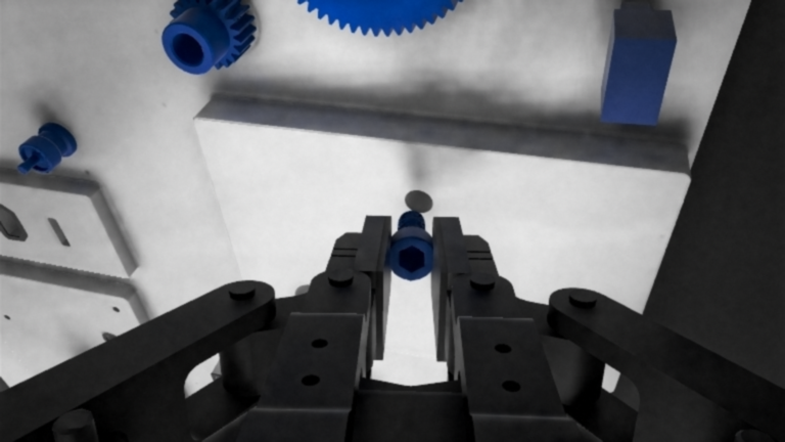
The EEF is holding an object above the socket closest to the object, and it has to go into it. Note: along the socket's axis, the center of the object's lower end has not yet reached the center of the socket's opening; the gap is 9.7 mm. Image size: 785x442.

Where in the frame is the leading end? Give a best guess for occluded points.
(411, 222)

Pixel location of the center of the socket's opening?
(418, 201)

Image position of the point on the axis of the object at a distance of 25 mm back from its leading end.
(411, 254)

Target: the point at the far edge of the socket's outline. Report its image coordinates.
(415, 211)

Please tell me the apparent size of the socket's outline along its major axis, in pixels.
28 px

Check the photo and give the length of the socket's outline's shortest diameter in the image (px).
21 px

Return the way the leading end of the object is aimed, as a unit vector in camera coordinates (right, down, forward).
[0.03, -0.34, 0.94]

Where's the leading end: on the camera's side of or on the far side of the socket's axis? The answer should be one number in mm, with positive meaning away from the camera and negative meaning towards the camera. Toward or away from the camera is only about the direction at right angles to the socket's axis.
0.3

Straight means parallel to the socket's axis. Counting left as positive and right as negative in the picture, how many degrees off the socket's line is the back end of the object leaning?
-6.8°

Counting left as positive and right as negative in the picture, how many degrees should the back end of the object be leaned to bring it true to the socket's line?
6.8°

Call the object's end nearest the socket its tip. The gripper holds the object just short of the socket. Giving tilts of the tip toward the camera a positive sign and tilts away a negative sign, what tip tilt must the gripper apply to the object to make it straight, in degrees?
+25.2°
